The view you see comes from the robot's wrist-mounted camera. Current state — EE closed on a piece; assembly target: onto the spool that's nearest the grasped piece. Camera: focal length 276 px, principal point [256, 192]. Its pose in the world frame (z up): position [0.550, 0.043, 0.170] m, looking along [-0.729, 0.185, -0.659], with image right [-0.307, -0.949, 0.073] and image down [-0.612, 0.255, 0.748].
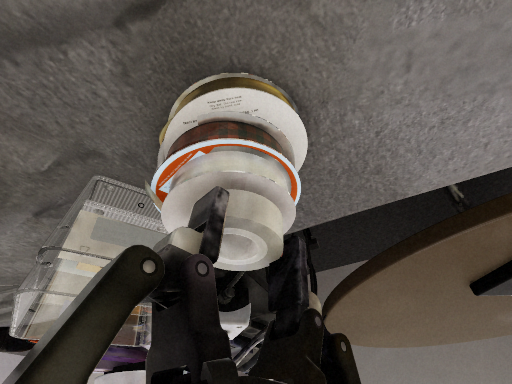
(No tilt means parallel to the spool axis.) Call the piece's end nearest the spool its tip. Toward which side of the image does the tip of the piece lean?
Right
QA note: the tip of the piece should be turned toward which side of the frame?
Left
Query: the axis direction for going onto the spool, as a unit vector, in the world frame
[0.00, 0.00, -1.00]
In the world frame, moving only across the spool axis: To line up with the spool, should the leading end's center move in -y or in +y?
+y
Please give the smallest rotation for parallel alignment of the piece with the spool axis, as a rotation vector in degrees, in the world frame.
[7, -4, 0]
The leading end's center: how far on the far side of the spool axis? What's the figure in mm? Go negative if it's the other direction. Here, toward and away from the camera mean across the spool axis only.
-8.3
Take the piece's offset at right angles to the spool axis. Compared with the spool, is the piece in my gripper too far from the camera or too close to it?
It's too close to the camera.
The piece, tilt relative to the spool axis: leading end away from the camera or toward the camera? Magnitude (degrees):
Away, 1°
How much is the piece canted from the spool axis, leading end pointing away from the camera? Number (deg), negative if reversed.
1
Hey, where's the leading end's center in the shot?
[237, 220]
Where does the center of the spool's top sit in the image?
[230, 219]
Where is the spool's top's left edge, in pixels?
[162, 221]
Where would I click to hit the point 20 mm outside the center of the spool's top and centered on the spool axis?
[230, 247]
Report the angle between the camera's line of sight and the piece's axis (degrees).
53°
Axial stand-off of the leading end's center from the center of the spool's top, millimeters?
6.9 mm
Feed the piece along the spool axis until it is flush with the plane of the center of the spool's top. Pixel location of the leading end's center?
[237, 211]
